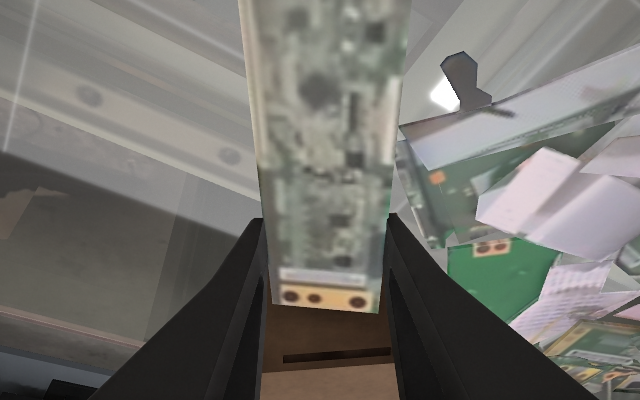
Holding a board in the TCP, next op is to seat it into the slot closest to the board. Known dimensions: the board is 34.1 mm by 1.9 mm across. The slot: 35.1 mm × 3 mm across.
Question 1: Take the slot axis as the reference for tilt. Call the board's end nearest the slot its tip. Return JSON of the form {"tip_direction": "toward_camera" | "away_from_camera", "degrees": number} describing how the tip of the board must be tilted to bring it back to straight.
{"tip_direction": "away_from_camera", "degrees": 3.4}
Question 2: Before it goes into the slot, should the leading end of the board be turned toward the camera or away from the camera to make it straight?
away
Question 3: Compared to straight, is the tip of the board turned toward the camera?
Yes
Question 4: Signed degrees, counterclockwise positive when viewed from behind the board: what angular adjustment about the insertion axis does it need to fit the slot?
+8.8
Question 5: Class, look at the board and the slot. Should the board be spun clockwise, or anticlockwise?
anticlockwise
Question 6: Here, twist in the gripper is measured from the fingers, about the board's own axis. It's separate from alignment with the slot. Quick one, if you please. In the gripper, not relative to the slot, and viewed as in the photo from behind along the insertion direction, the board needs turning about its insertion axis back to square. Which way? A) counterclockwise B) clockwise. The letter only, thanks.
A
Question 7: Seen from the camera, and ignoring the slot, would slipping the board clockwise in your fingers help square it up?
No
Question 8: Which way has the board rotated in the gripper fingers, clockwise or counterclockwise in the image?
Clockwise
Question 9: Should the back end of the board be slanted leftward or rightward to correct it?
It should be slanted leftward.
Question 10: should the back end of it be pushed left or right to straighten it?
left
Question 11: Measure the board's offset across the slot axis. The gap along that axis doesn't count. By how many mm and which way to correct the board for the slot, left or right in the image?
1.6 mm right
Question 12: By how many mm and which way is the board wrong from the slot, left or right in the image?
1.6 mm left
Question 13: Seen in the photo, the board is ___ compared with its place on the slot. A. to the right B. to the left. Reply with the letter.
B
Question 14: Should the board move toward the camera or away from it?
toward
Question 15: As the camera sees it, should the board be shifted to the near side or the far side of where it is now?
the near side
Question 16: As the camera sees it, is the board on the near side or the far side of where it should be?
the far side
